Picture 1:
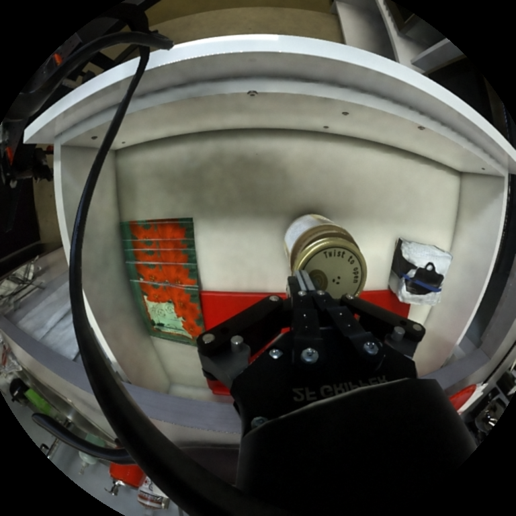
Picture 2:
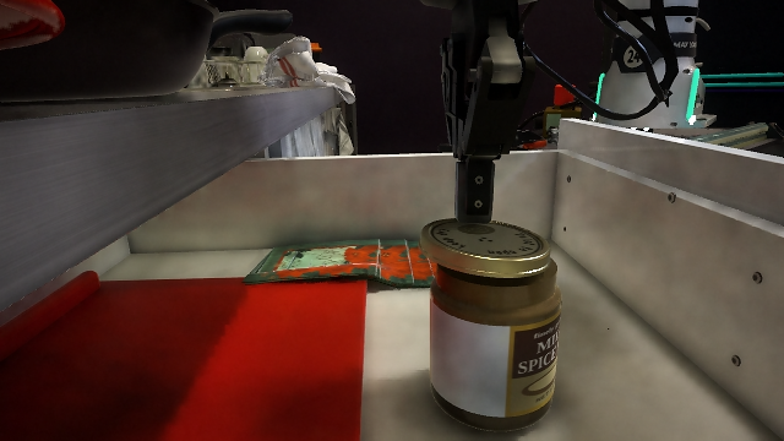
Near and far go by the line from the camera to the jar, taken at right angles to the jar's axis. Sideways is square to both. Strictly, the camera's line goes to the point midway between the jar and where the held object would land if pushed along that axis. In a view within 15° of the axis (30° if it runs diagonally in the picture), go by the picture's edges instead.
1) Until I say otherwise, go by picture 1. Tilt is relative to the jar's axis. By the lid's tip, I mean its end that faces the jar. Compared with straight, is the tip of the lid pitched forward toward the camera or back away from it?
The tip is pitched back away from the camera.
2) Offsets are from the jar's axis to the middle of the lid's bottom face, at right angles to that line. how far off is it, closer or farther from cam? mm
farther, 4.2 mm
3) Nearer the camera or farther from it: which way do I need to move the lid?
Nearer the camera.
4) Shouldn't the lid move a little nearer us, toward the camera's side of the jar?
Yes
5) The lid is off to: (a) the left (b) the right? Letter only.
a
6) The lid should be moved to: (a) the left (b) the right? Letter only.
b
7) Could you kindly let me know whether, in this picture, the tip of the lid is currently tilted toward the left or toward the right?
The tip is tilted toward the left.
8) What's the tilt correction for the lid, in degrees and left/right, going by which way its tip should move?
4° right
